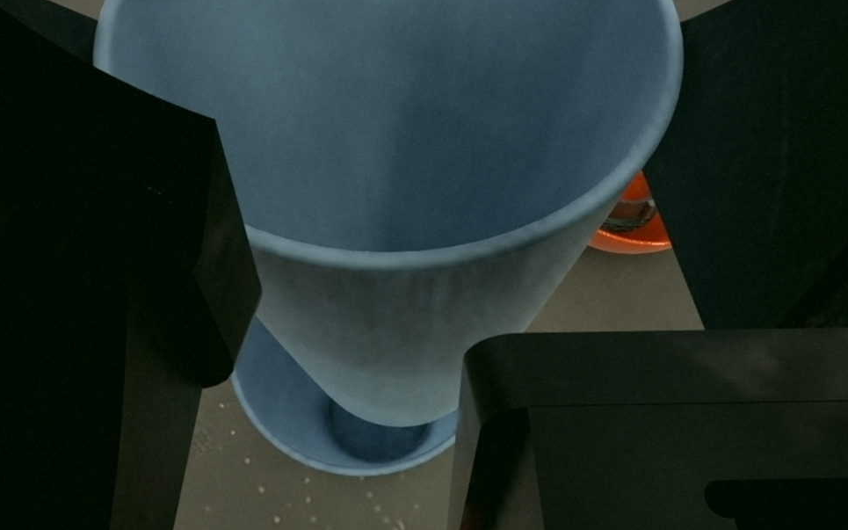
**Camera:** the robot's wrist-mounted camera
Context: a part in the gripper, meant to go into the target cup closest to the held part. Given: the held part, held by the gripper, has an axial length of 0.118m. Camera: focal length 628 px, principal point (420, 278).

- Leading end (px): (401, 336)
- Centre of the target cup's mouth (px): (366, 330)
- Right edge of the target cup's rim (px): (496, 317)
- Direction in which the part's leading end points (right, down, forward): [-0.01, 0.46, 0.89]
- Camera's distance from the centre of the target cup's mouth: 19.6 cm
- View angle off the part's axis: 22°
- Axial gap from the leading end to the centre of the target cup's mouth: 3.9 mm
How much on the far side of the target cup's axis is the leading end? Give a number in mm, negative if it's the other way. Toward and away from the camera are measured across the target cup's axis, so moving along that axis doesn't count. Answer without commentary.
-4.2
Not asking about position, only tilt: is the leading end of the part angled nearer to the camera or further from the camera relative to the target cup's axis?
Nearer
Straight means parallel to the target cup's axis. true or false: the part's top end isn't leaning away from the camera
false
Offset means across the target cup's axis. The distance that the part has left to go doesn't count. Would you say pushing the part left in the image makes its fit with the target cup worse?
No
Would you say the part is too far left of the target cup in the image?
No
